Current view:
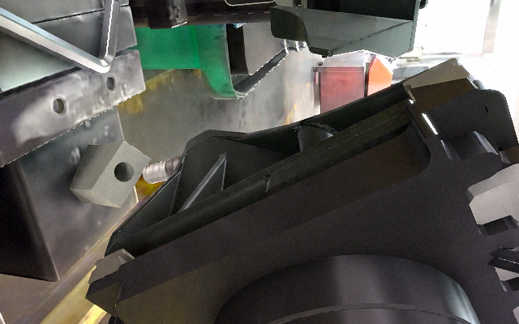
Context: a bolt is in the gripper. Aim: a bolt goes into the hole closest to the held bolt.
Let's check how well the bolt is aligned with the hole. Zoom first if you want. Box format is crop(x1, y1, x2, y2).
crop(90, 140, 190, 240)
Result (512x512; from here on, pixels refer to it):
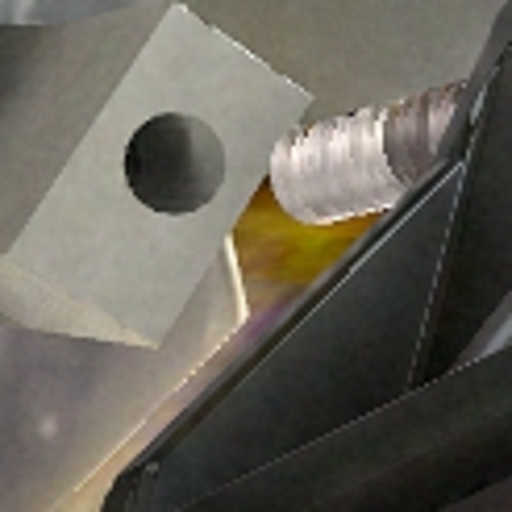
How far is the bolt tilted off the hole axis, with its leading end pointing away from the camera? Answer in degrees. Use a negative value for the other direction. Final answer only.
-15.3
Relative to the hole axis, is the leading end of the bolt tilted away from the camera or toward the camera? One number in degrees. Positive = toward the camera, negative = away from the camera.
+15.3
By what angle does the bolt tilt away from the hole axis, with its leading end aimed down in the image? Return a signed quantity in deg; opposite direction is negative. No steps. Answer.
+8.6
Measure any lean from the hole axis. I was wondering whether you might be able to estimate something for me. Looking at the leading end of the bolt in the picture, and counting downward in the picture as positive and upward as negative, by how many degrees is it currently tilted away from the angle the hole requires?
+8.6°
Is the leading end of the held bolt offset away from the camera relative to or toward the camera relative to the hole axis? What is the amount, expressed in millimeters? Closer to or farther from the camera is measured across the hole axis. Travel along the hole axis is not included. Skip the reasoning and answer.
away, 5.1 mm
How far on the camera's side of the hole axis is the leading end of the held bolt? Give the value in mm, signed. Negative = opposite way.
-5.1
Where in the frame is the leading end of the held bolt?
(304, 177)
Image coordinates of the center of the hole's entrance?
(175, 163)
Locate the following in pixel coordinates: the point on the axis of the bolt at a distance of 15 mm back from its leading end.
(406, 150)
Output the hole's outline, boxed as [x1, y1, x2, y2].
[124, 112, 225, 214]
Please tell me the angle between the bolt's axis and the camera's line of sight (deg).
39.2°
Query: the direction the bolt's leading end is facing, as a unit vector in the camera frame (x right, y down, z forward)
[-0.79, 0.19, 0.58]
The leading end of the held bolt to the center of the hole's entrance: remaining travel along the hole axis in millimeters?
21.0 mm
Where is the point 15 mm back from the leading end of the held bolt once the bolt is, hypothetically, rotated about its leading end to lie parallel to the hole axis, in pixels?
(371, 175)
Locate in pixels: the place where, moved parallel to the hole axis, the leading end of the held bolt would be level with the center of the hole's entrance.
(223, 179)
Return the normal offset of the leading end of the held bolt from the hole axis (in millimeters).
5.4 mm
